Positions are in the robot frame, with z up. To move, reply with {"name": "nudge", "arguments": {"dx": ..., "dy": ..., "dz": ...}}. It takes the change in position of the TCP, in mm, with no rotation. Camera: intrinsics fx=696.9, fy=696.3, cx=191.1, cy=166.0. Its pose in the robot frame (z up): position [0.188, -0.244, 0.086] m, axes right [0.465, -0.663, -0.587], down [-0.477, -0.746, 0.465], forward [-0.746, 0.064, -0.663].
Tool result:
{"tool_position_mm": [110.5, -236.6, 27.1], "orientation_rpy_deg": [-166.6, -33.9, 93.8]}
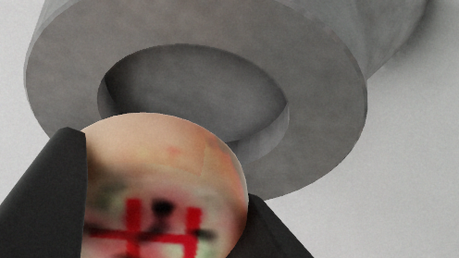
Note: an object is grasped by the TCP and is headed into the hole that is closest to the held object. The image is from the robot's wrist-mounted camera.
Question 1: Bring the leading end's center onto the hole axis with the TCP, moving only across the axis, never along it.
{"name": "nudge", "arguments": {"dx": -3.2, "dy": -5.1, "dz": -3.5}}
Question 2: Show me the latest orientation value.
[-166.6, -33.9, 93.8]
